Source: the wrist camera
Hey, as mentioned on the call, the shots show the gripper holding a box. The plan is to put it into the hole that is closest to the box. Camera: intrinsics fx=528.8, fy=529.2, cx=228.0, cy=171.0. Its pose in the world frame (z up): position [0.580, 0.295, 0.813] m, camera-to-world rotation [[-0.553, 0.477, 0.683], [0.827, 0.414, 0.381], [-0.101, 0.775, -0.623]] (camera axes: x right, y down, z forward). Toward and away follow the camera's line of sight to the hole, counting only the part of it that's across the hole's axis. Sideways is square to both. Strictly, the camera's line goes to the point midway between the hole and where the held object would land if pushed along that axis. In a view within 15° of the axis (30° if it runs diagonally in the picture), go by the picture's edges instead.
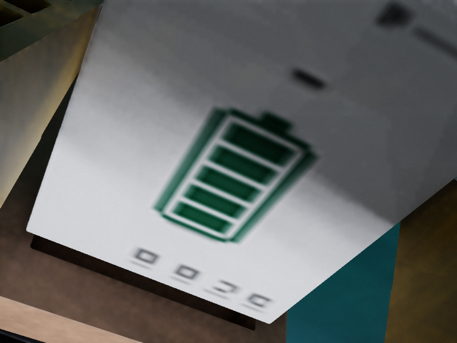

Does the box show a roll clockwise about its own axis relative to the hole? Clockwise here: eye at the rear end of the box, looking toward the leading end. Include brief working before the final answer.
Across its leading end, its midline runs from (33, 213) to (271, 306)
Matched to the hole, that would run from (29, 222) to (272, 297)
So it's rolled about 5° clockwise
Answer: yes
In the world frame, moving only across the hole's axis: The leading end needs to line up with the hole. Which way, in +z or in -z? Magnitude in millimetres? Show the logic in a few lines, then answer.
Move down in the image ≈ 1.9 mm, along [0.00, 0.80, 0.59]
Move away from the camera ≈ 4.4 mm, along [0.00, 0.59, -0.80]
z: 1.9 × 0.59 + 4.4 × -0.8 = -2.4 mm
Answer: 2.4 mm -z
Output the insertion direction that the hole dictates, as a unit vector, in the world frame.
[1.00, 0.00, 0.00]
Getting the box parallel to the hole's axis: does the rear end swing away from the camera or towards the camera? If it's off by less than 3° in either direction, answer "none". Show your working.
Leading end at (159, 262)
50 mm back along its center line: (232, 164)
If it were straight, that would be at (256, 187)
The difference has a component of 4.1 px towards the camera
At about 2.83 px/mm, that's 4.1 / 2.83 = 1.4 mm
Its rear end leans asin(1.4 / 50) = 2° that way, so its leading end points away from the camera
Answer: none
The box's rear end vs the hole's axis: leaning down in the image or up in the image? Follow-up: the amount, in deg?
9° up
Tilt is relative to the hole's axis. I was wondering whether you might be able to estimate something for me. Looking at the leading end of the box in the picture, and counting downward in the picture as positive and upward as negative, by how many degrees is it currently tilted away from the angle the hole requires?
+9°
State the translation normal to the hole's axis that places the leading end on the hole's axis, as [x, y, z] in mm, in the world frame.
[0.0, 4.1, -2.3]
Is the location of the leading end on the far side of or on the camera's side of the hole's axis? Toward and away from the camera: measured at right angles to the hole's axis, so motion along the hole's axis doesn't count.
camera's side
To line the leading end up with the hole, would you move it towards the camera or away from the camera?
away
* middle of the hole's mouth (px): (156, 272)
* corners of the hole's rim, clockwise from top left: (45, 205), (257, 292), (255, 331), (29, 247)
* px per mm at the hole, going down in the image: 3.1
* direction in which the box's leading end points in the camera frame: [-0.44, 0.58, 0.69]
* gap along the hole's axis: 10.5 mm
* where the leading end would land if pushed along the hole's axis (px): (143, 274)
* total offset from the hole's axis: 4.8 mm
